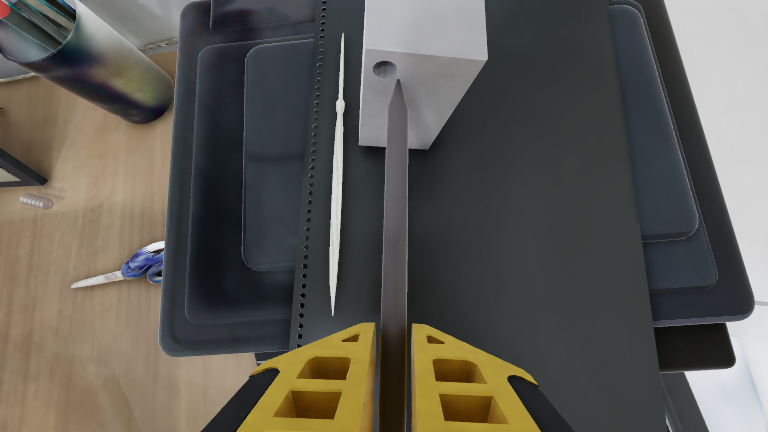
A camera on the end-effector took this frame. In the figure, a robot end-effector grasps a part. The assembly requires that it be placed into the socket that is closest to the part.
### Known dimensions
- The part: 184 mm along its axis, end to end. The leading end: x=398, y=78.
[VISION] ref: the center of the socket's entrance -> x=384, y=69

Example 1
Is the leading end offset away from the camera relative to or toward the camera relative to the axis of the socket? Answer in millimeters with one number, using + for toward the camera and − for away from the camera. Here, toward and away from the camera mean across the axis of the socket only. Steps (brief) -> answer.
Leading end at x=398, y=78, socket at x=384, y=69
Gap along the axis ≈ 2.1 mm
Pushed straight in, it lands at x=398, y=74
Its miss has a component of 4.5 px away from the camera
Scale that way ≈ 1.72 px/mm
Offset = 4.5 / 1.72 = 2.6 mm
Final answer: -2.6

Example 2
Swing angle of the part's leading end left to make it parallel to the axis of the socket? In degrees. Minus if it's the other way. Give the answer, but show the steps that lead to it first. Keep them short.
Leading end at x=398, y=78
50 mm back along its center line: x=396, y=197
If it were straight, that would be at x=397, y=200
The difference has a component of 1.7 px left
At about 2.75 px/mm, that's 1.7 / 2.75 = 0.6 mm
Its back end leans asin(0.6 / 50) = 1° that way, so its leading end points right
Final answer: 1

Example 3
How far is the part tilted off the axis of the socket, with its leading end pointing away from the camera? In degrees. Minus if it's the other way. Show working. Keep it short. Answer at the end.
If it were straight, the part would be seen about 54° from end-on
It's seen about 50° from end-on
Its back end leans 54 - 50 = 4° toward the camera, so its leading end points away from the camera
Final answer: 4
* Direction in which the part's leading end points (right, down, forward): [0.03, -0.97, 0.24]
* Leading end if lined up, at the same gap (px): x=384, y=74
